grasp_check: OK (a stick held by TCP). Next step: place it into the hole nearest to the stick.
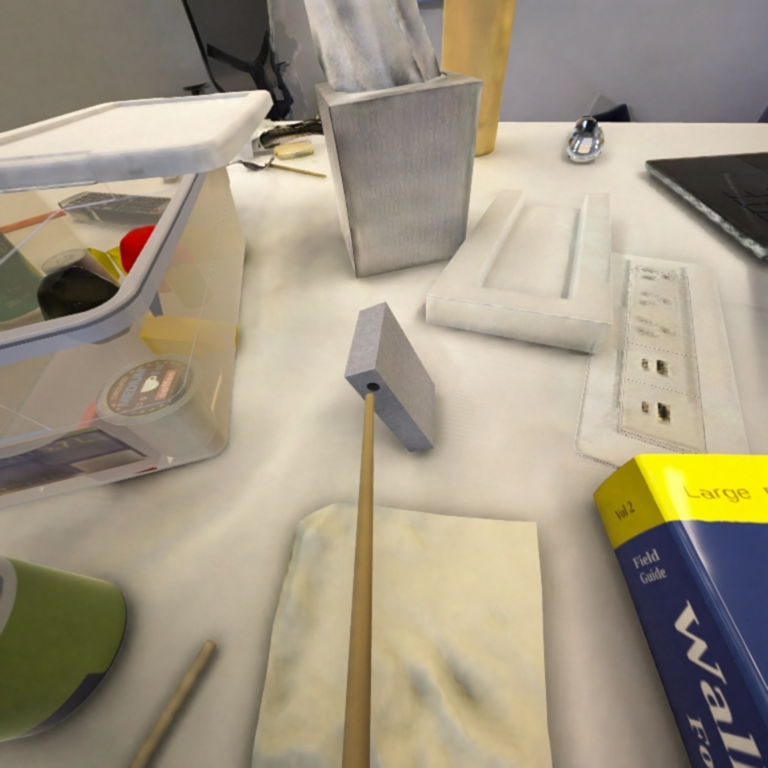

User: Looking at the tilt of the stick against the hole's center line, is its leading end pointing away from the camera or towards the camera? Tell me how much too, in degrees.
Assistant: away, 10°

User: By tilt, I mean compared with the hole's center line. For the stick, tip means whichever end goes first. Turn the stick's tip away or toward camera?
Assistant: toward

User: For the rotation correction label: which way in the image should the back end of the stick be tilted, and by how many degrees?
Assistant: Left, 5°

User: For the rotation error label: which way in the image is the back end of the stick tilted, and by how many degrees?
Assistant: Right, 5°

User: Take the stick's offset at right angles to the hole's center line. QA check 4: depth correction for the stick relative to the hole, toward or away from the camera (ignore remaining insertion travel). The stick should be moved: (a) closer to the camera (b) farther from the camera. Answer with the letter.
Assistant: b

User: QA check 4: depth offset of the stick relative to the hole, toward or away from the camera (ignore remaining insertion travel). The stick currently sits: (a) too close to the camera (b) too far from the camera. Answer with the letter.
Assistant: a
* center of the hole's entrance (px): (373, 386)
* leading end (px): (369, 396)
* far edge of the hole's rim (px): (372, 391)
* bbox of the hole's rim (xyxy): [366, 382, 379, 391]
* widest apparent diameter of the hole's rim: 13 px
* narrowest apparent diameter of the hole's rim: 8 px
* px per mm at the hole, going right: 2.2
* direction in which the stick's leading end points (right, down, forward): [-0.01, -0.66, 0.75]
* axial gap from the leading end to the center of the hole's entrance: 8 mm
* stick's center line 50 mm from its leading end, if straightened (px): (349, 517)
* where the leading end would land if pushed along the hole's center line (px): (372, 382)
